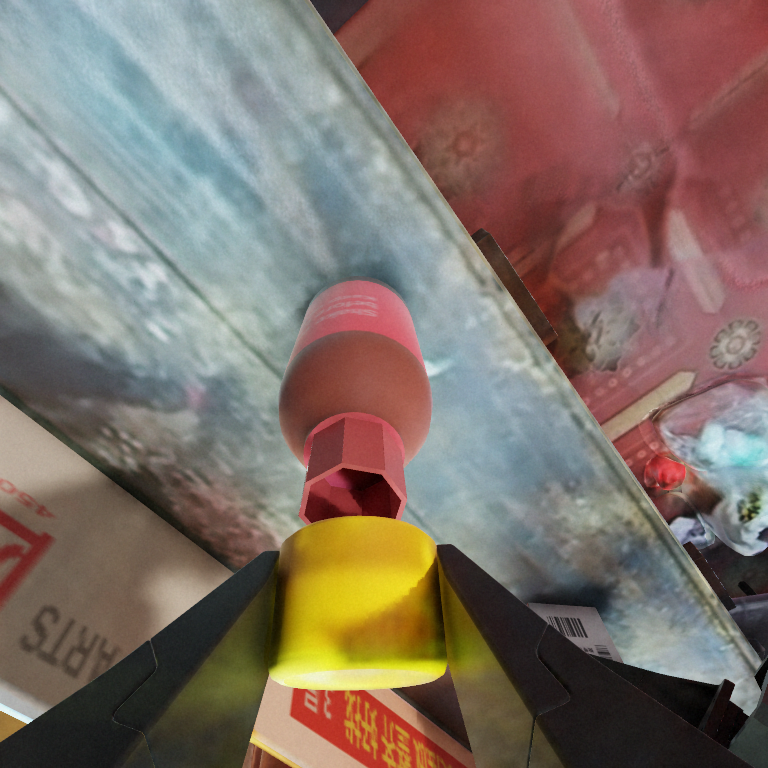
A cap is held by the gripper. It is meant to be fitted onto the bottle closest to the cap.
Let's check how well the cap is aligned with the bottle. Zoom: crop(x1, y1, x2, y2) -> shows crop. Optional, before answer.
crop(170, 270, 620, 720)
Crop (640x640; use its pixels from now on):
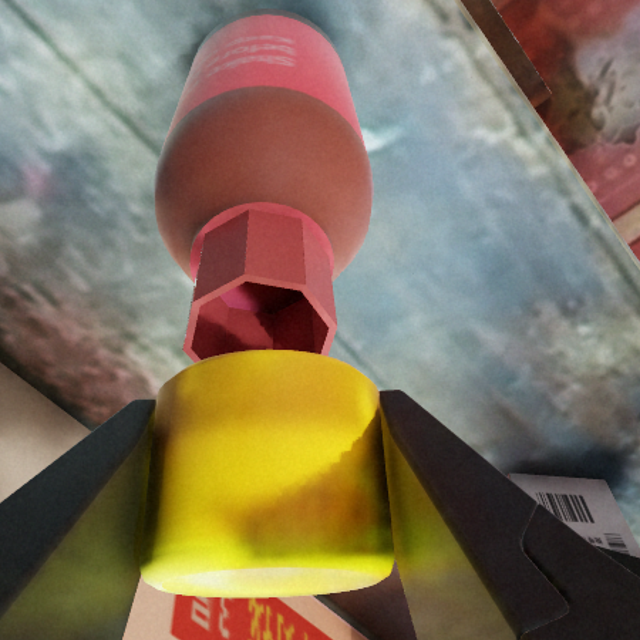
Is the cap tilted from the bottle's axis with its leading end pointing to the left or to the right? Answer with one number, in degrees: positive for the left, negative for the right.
+1
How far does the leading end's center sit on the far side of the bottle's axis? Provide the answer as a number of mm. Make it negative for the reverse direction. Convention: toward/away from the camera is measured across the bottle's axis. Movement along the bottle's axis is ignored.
-5.7
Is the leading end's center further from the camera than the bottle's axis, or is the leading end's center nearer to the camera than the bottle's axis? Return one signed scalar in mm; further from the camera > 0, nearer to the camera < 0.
-5.7
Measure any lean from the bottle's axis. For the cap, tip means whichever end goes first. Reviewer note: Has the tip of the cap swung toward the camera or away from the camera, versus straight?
The tip has swung 26° toward the camera.
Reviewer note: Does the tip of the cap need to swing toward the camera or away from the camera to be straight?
The tip needs to swing 26° away from the camera.
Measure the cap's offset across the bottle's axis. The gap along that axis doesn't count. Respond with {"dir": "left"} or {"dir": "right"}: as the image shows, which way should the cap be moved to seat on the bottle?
{"dir": "left"}
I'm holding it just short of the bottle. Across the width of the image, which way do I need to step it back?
To the left.
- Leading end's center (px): [268, 387]
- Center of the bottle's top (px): [259, 338]
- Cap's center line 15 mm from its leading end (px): [268, 491]
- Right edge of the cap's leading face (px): [373, 387]
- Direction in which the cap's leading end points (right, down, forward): [-0.03, -0.79, 0.61]
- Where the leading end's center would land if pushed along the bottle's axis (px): [269, 313]
